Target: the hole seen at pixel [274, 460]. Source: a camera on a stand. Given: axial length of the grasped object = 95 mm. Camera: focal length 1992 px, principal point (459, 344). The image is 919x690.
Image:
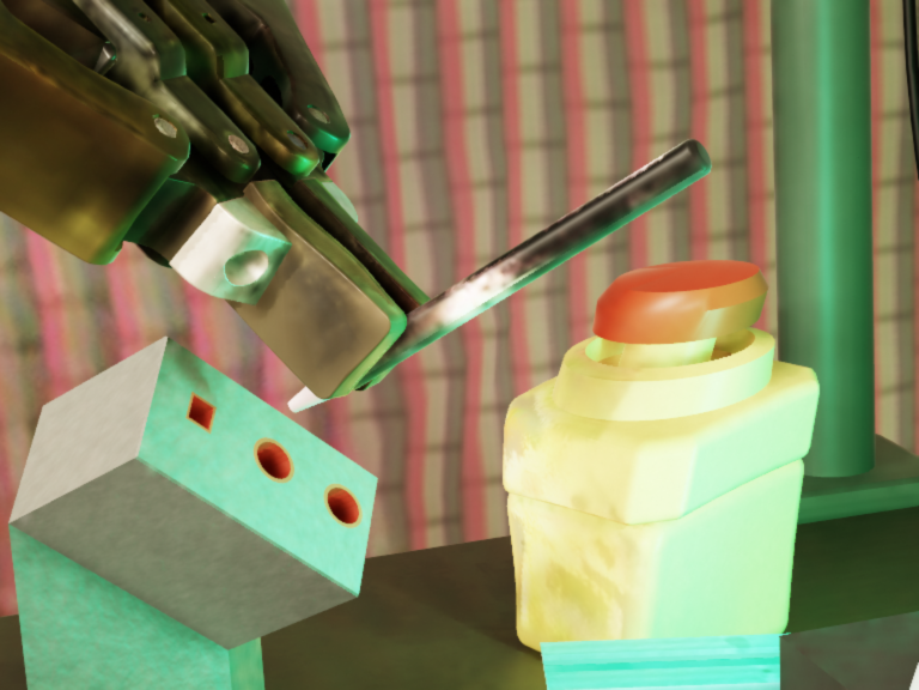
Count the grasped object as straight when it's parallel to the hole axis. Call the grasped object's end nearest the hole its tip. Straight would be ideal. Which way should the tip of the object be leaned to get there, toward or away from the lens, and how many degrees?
Away from the lens, 12°
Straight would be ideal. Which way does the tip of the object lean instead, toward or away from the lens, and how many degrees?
Toward the lens, 12°
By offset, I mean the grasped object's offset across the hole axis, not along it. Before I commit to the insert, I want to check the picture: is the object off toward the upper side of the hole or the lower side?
It's off toward the upper side in the picture.
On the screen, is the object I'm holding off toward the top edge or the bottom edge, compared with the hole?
top
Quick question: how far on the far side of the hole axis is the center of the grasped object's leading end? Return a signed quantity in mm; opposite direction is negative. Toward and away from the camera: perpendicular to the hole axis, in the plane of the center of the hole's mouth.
-3.0
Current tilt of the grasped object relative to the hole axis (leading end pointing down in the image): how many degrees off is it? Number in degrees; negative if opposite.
+4
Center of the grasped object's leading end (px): (291, 407)
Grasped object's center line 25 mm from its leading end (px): (392, 346)
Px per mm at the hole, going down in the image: 5.1
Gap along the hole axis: 12.8 mm
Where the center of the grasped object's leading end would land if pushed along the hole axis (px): (247, 429)
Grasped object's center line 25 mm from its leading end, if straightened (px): (383, 360)
